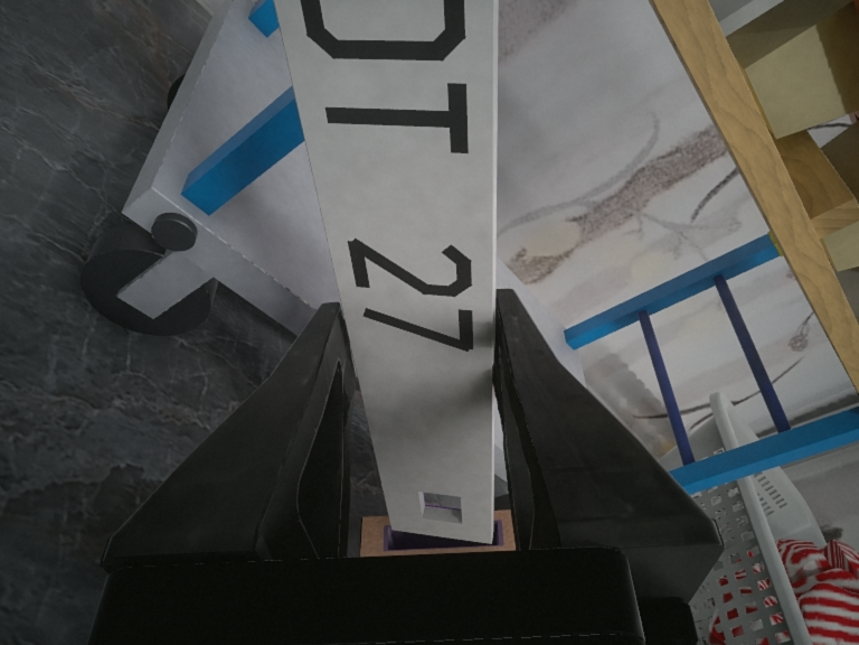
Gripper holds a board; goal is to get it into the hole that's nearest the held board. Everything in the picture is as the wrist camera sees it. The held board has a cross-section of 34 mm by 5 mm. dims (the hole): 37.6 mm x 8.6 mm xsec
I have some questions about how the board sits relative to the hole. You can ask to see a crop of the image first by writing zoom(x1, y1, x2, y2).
zoom(280, 290, 590, 600)
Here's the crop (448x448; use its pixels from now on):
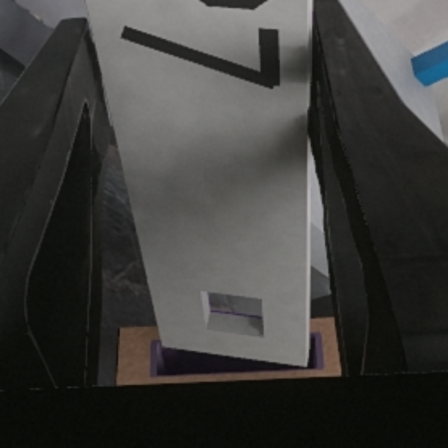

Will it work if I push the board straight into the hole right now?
Not yet. Twist the board 10.9° counterclockwise, as seen from its rear end. Then slide it straight in.

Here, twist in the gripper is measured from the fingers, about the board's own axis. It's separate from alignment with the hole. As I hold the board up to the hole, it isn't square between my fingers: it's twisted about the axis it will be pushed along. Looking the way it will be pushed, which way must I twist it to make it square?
Counterclockwise

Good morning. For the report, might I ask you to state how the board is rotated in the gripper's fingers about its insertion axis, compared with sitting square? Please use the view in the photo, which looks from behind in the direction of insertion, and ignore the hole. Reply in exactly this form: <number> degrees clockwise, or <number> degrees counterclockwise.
11.1 degrees clockwise

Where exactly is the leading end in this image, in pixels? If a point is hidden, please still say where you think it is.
[235, 347]

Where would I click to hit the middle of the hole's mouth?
[236, 354]

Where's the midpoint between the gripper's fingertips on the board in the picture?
[202, 41]

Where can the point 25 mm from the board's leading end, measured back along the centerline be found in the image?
[229, 292]

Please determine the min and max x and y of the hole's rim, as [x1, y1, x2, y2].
[156, 333, 317, 375]

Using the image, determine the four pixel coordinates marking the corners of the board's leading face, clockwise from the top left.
[166, 327], [309, 347], [306, 367], [161, 347]

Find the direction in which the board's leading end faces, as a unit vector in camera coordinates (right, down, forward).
[0.06, 0.69, 0.72]

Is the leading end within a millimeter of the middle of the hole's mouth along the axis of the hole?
No

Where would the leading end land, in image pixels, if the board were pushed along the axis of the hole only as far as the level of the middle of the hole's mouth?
[236, 355]

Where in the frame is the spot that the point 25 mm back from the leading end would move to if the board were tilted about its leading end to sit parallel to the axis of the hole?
[227, 294]
